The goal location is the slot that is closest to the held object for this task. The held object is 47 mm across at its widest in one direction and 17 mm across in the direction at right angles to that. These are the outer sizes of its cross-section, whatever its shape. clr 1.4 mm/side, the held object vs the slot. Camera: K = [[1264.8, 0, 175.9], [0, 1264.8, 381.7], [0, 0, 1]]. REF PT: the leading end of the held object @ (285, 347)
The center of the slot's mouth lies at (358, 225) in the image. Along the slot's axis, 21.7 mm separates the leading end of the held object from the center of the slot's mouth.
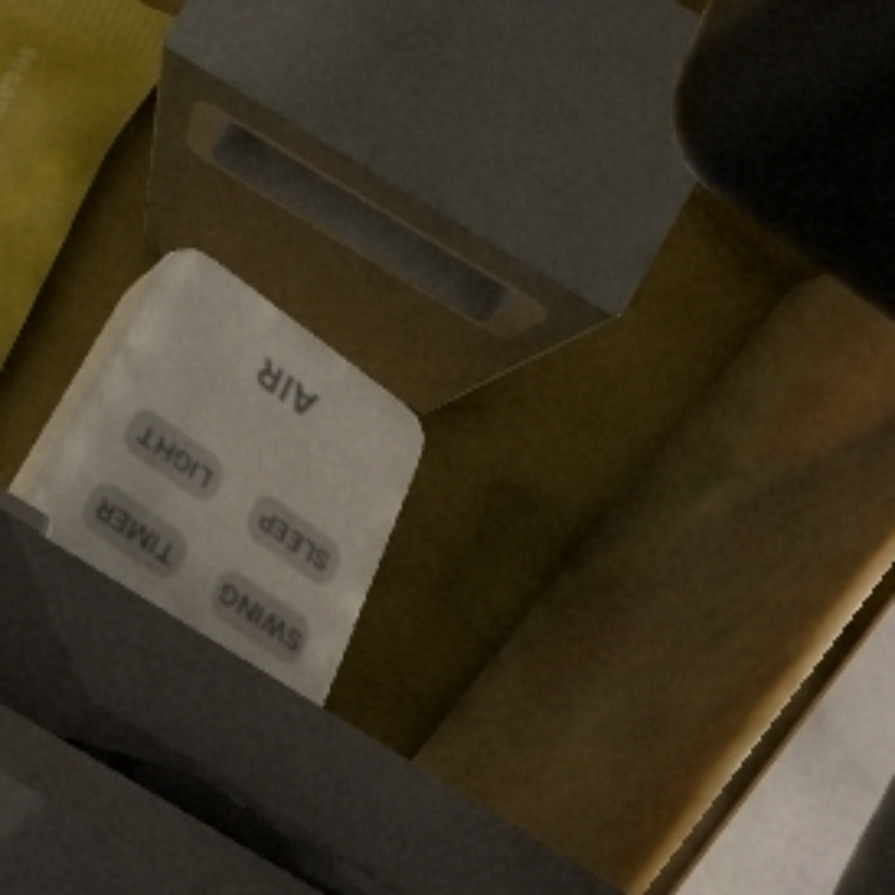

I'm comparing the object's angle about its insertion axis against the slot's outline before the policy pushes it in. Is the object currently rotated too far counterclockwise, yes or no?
No.
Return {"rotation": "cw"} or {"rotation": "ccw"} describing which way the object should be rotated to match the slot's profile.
{"rotation": "ccw"}
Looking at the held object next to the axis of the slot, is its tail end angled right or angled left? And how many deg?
right, 4°
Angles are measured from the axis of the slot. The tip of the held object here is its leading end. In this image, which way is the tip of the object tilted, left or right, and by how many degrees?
Left, 4 degrees
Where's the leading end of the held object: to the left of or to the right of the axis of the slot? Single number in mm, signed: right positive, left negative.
0.2
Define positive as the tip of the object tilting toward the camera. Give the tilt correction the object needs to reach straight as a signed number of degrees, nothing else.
22
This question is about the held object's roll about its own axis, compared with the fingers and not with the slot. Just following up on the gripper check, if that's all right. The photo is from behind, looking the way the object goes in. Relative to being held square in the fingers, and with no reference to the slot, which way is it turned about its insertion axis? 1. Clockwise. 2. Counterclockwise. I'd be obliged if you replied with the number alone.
1
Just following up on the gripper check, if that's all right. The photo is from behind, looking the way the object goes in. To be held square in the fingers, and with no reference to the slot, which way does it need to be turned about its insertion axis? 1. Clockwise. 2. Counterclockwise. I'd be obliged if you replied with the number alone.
2
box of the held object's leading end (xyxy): [142, 235, 430, 446]
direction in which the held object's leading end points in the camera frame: [0.41, -0.76, 0.51]
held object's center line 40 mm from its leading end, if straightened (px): (140, 585)
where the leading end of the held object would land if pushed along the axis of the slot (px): (359, 225)
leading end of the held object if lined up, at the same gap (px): (283, 347)
